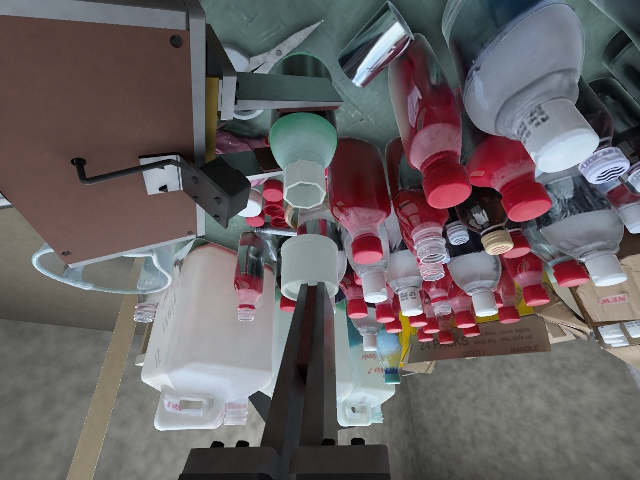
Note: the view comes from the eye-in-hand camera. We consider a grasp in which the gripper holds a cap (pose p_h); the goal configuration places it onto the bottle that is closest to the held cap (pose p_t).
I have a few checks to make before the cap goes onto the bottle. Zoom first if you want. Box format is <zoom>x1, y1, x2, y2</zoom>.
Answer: <zoom>230, 120, 400, 290</zoom>
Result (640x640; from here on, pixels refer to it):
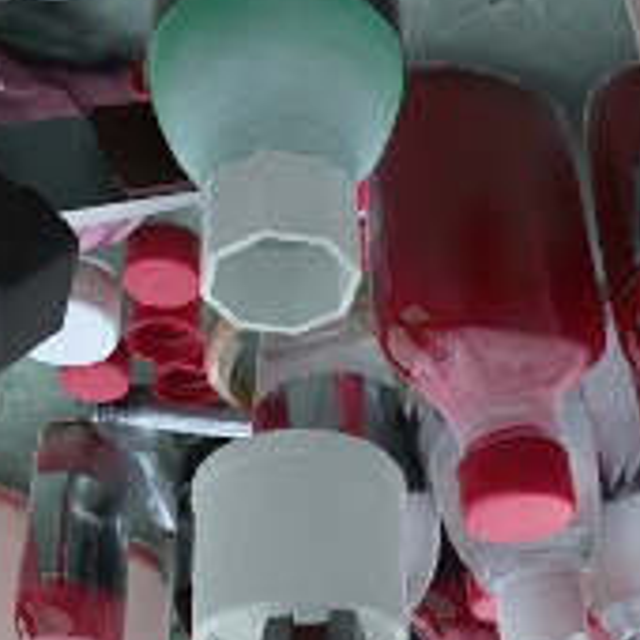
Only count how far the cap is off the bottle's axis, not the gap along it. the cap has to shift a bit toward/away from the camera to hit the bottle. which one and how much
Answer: toward, 5.9 mm
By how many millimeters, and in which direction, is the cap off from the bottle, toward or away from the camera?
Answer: 5.9 mm away from the camera
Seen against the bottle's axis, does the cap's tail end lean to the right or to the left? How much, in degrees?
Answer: 1 degree left
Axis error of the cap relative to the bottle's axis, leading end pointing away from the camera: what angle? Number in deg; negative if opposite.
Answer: 3
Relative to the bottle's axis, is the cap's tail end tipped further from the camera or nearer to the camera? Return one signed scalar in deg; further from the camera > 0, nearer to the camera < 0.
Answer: -3
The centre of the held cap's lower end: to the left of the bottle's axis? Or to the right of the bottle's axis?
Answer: right
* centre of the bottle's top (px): (280, 285)
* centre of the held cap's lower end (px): (298, 482)
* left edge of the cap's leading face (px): (192, 483)
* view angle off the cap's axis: 58 degrees
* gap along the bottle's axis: 32.3 mm
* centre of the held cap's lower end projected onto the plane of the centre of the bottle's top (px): (294, 308)
